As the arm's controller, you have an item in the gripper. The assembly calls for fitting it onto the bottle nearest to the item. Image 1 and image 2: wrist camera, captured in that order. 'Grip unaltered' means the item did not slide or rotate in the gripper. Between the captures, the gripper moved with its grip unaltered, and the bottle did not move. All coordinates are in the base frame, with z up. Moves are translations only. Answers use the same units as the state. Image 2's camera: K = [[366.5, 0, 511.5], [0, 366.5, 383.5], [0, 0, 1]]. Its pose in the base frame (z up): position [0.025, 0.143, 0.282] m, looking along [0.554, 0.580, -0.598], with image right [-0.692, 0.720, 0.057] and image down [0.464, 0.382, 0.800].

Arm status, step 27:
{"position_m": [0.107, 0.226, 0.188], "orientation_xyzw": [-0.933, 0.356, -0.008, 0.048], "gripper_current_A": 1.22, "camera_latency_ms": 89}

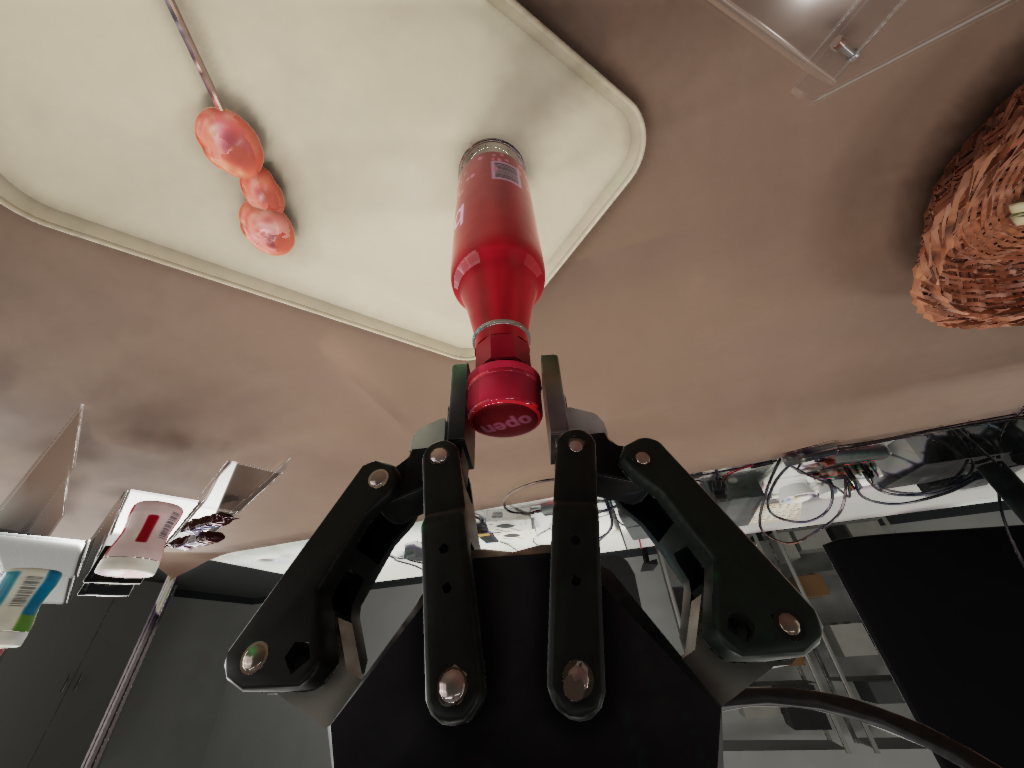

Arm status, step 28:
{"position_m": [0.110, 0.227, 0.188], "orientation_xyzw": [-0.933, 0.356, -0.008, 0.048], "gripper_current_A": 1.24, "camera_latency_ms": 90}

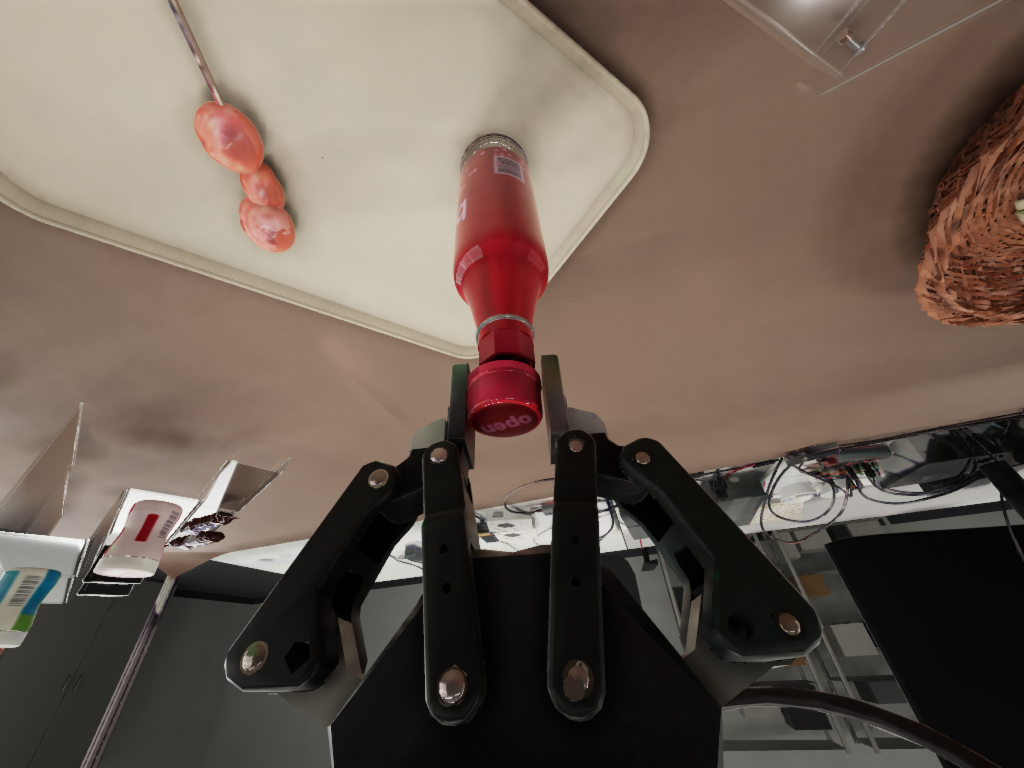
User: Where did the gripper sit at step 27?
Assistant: [0.107, 0.226, 0.188]
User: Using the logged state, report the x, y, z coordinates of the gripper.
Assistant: [0.110, 0.227, 0.188]
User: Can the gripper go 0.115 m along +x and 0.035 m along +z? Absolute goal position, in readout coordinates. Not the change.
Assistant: [0.225, 0.227, 0.223]
